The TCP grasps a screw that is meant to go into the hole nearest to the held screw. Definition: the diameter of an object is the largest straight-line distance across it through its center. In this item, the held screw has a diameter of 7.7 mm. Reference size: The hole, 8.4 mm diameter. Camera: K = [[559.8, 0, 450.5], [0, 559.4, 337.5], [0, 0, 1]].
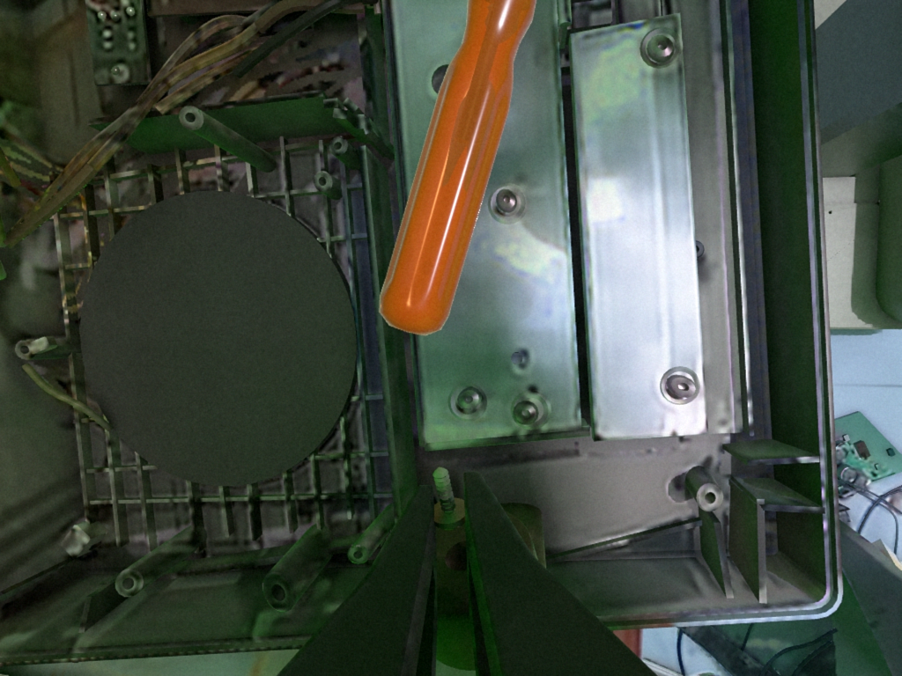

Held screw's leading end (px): [451, 520]
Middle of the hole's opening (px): [463, 555]
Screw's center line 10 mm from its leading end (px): [442, 479]
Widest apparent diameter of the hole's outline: 39 px
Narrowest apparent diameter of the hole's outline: 28 px
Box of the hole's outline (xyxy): [444, 540, 482, 570]
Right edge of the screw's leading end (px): [470, 515]
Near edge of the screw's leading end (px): [456, 533]
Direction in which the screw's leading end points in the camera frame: [0.19, 0.91, 0.36]
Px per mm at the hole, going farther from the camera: 3.3

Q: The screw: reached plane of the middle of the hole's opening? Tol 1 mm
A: No
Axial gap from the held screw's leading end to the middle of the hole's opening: 13.1 mm
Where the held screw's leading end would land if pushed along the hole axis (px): [468, 568]
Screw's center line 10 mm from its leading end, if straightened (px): [437, 481]

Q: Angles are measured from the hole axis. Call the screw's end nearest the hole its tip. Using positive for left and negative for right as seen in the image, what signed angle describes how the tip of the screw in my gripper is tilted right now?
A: 5°

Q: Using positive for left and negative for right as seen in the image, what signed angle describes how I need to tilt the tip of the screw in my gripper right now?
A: -5°

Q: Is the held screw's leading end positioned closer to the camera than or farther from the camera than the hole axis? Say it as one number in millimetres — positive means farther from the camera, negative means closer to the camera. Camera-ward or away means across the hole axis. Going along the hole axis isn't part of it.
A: -4.0

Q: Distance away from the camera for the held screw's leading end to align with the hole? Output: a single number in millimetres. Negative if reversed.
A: 4.0
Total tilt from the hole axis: 5°
